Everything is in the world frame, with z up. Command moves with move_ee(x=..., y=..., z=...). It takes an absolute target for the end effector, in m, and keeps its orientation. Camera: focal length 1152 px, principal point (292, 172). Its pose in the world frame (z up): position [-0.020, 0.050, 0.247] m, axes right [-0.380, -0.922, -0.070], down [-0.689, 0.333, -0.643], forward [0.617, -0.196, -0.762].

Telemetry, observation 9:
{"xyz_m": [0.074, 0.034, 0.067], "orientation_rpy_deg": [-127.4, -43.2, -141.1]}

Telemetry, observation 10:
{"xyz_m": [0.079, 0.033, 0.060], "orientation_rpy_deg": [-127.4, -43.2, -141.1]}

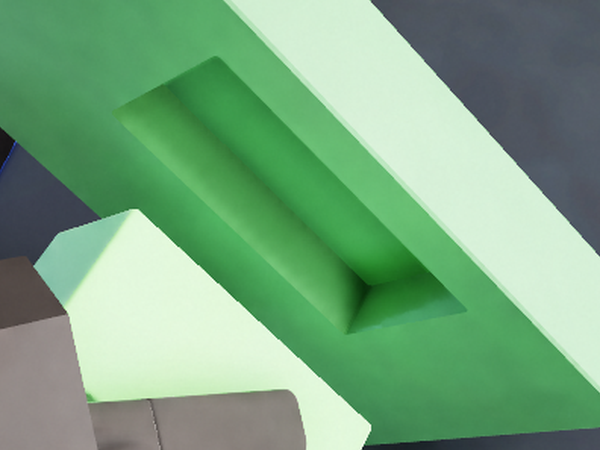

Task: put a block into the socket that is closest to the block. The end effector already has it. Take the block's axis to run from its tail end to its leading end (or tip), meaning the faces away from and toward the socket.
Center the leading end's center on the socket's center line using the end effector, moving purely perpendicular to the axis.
move_ee(x=0.075, y=0.029, z=0.072)

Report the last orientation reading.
[-127.4, -43.2, -141.1]
